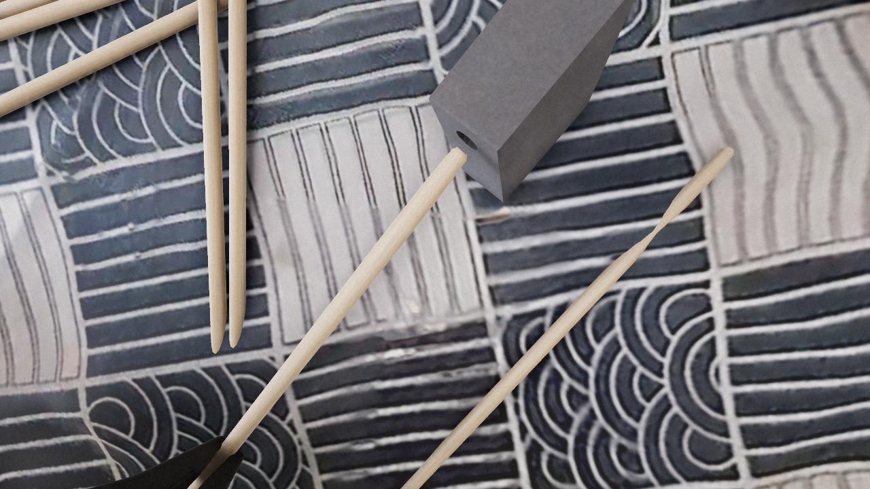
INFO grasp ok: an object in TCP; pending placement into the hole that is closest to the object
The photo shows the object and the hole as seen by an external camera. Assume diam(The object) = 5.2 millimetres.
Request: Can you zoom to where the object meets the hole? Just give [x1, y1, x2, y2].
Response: [360, 100, 490, 230]
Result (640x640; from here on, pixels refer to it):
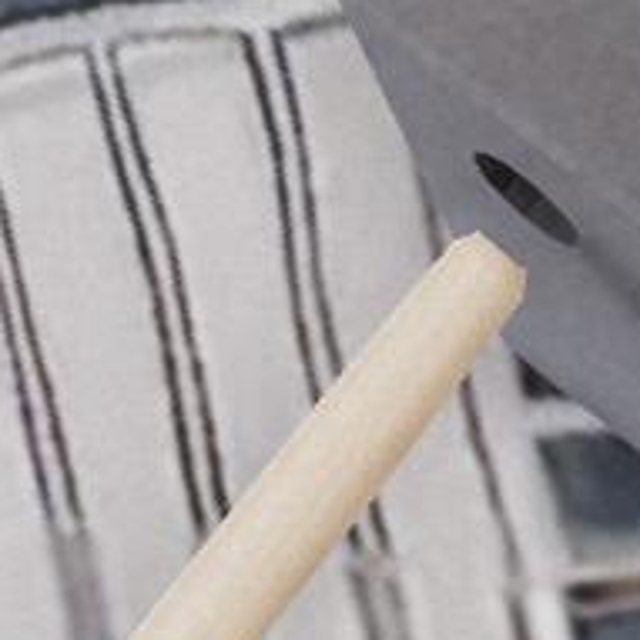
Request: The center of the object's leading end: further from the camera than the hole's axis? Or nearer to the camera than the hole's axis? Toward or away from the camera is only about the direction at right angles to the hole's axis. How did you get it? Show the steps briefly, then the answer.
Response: Leading end at (502, 251), hole at (527, 200)
Gap along the axis ≈ 2.9 mm
Pushed straight in, it lands at (544, 201)
Its miss has a component of 10.0 px nearer to the camera
Scale that way ≈ 4.69 px/mm
Offset = 10.0 / 4.69 = 2.1 mm
=> nearer
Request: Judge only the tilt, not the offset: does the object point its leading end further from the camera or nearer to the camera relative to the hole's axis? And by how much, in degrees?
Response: 12° nearer
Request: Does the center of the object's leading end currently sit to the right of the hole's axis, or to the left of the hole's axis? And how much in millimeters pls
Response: 0.6 mm right
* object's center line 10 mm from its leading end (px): (365, 425)
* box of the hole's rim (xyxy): [473, 151, 582, 248]
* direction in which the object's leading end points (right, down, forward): [0.62, -0.74, -0.28]
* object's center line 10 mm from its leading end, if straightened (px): (359, 423)
